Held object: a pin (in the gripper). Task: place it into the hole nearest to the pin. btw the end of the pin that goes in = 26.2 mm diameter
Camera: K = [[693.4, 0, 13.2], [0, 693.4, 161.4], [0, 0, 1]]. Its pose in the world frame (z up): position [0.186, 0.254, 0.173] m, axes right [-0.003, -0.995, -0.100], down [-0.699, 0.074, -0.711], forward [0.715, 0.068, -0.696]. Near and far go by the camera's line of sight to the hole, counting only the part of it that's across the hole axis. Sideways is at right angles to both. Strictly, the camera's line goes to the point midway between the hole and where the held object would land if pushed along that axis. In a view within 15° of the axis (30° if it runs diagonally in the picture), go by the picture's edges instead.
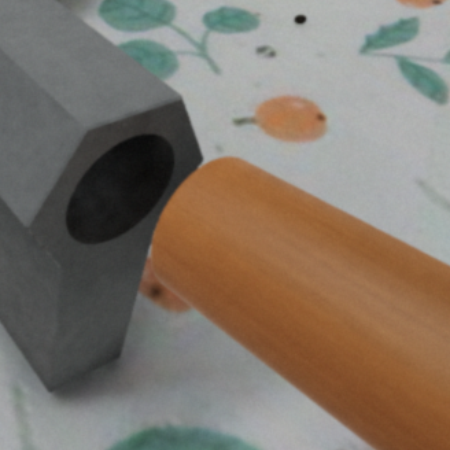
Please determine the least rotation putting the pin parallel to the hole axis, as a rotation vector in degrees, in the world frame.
[4, -7, -5]

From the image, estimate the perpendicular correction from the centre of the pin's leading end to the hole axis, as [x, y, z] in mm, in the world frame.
[-0.1, 0.2, -11.7]

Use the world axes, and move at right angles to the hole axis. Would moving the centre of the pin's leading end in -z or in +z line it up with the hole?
-z

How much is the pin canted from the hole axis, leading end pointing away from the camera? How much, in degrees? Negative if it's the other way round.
4.6

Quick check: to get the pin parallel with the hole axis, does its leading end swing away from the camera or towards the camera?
Towards

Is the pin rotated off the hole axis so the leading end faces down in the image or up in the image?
Down

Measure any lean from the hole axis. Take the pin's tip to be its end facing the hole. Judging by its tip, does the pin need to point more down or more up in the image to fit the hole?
up

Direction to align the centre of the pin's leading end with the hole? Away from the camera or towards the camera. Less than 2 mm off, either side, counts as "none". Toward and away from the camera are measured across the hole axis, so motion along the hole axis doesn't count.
Away

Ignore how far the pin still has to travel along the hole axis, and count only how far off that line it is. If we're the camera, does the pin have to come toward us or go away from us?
away from us
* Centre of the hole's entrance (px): (121, 191)
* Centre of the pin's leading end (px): (201, 221)
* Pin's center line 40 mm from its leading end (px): (427, 368)
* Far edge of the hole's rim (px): (147, 214)
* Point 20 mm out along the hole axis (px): (186, 254)
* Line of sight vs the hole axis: 57.2°
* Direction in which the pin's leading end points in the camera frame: [-0.55, -0.42, 0.72]
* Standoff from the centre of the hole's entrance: 22.3 mm
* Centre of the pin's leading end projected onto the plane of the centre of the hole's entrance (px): (123, 150)
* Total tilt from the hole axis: 9.4°
